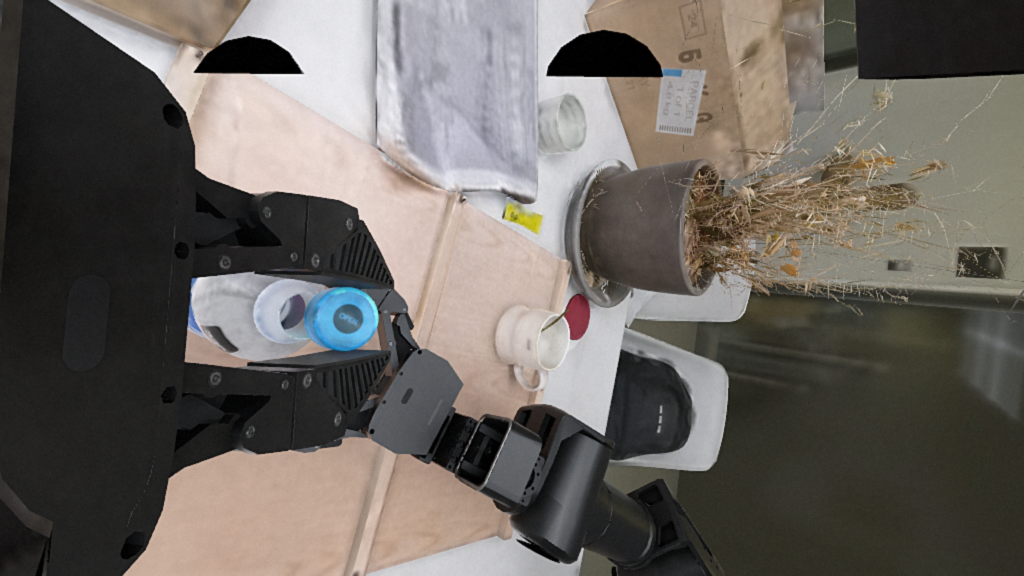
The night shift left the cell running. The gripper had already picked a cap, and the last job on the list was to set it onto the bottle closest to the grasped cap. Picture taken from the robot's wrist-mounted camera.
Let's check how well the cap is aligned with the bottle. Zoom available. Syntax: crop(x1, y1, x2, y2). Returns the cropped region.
crop(230, 240, 400, 410)
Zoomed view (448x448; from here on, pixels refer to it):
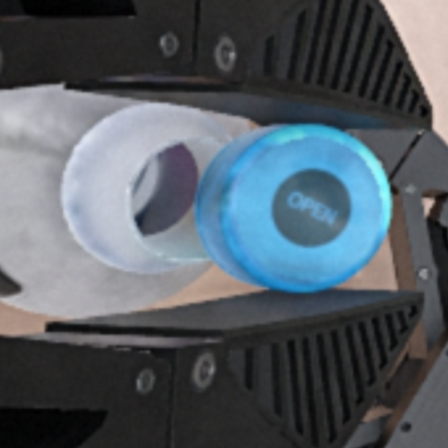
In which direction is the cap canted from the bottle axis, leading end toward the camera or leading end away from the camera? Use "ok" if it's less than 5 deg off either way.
away
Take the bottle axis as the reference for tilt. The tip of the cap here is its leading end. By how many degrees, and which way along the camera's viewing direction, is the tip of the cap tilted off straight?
11° away from the camera
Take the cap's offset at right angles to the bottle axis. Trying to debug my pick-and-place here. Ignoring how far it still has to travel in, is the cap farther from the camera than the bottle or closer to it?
Farther
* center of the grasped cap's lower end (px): (281, 206)
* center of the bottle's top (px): (193, 198)
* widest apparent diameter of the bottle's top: 142 px
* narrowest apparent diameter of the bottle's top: 128 px
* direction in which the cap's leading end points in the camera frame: [-0.64, 0.04, 0.76]
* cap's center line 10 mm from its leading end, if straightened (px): (308, 213)
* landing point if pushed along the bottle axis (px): (263, 201)
